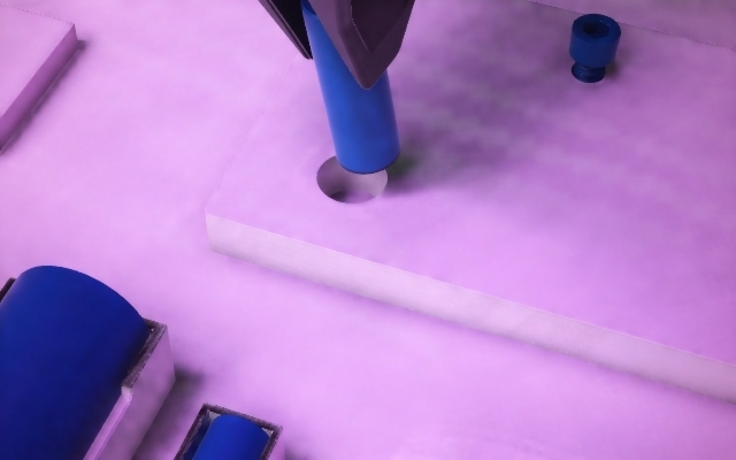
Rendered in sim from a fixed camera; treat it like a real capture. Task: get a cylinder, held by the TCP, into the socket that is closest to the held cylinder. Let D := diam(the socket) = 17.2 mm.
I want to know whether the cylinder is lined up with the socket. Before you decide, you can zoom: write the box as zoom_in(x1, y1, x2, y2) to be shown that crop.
zoom_in(260, 80, 450, 270)
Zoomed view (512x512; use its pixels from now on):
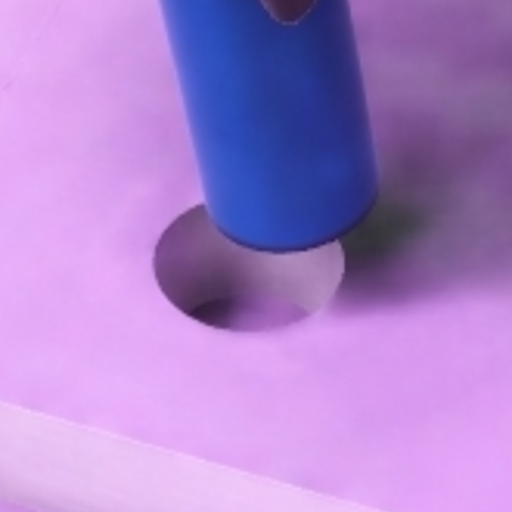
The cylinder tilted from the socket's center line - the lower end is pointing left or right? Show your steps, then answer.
Lower end at (293, 191)
20 mm back along its center line: (260, 32)
If it were straight, that would be at (296, 26)
The difference has a component of 35.6 px left
At about 11.67 px/mm, that's 35.6 / 11.67 = 3.1 mm
Its upper end leans asin(3.1 / 20) = 9° that way, so its lower end points right
Answer: Right
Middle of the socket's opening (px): (248, 261)
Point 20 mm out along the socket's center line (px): (249, 102)
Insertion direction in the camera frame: [-0.01, 0.66, 0.75]
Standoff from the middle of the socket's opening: 9.3 mm
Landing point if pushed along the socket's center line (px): (292, 262)
